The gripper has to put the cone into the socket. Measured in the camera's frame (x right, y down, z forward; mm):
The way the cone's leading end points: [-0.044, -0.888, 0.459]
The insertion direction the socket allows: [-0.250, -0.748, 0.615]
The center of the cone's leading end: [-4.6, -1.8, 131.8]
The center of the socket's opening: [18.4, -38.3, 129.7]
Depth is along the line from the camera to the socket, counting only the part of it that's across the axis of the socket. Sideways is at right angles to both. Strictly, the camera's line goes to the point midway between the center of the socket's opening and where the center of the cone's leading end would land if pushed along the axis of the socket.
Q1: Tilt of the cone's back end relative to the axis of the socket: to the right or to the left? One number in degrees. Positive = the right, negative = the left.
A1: -15

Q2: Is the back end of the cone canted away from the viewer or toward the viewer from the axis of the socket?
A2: Away

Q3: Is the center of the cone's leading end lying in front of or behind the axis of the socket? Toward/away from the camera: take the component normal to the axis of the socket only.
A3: Behind

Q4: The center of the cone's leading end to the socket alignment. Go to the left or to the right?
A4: Right
